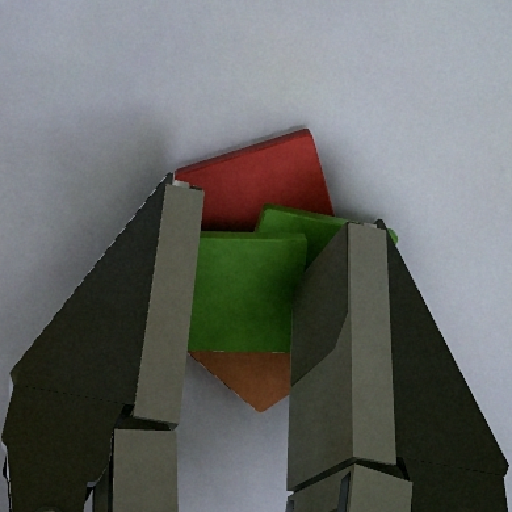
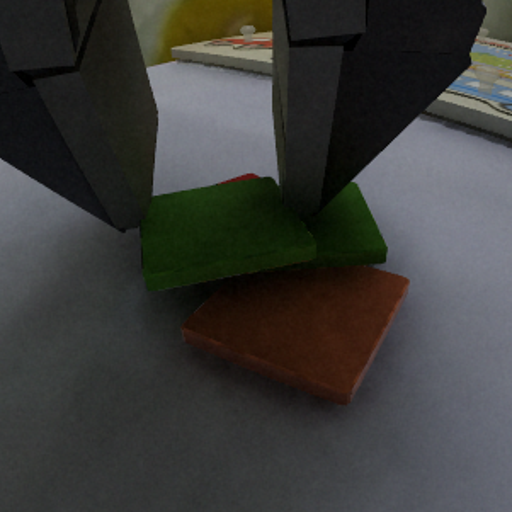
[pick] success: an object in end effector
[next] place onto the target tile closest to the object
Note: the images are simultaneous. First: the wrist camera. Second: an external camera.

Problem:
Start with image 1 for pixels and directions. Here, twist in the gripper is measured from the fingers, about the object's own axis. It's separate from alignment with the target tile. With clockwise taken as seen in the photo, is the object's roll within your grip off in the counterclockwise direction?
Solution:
Yes

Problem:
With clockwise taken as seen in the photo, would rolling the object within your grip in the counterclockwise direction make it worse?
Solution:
Yes

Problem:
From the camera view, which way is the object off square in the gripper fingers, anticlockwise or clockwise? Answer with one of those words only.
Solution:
anticlockwise

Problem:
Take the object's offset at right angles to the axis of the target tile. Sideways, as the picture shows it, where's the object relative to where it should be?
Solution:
Too far left

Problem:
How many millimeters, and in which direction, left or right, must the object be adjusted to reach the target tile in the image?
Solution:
15.0 mm, right

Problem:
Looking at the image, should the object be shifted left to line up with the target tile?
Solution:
No

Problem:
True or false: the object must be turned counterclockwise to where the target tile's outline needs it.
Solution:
False

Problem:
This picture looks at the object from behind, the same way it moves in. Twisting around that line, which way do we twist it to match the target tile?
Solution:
Clockwise.

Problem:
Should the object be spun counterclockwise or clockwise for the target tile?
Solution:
Clockwise
